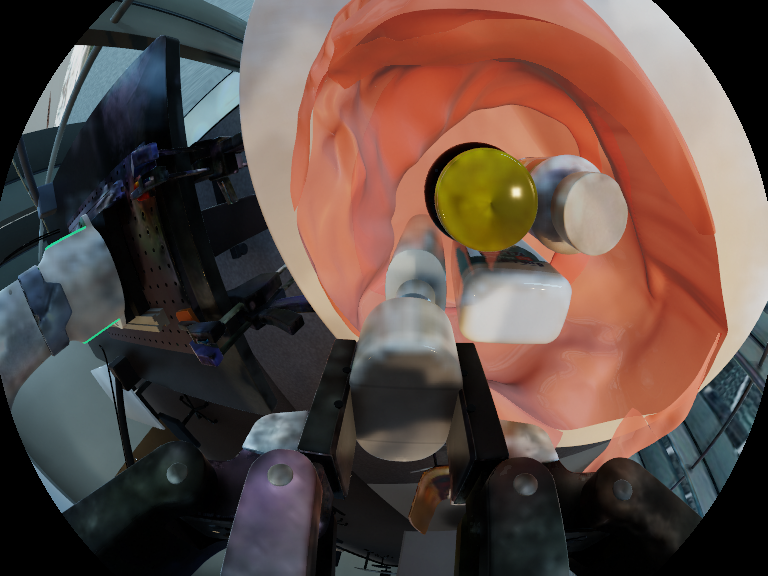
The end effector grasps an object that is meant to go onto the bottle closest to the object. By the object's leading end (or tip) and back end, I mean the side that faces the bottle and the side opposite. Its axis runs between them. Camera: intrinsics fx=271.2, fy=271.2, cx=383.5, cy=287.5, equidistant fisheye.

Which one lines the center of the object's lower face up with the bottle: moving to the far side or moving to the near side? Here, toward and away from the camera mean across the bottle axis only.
far side

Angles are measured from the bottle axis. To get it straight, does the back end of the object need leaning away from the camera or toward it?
Away from the camera

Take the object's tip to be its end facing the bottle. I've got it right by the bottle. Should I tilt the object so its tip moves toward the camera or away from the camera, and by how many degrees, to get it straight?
Tip toward the camera, 2°

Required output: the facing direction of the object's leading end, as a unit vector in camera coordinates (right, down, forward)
[0.07, -0.40, 0.91]

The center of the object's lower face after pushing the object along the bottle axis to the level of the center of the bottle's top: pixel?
(413, 309)

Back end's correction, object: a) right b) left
b

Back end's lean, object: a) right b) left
a

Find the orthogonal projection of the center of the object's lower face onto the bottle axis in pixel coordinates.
(404, 369)

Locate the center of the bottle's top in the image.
(413, 312)

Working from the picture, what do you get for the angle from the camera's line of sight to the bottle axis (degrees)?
30

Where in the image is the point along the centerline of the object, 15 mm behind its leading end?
(404, 401)

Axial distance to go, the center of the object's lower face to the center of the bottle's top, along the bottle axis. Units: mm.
34.4 mm

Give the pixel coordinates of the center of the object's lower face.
(404, 365)
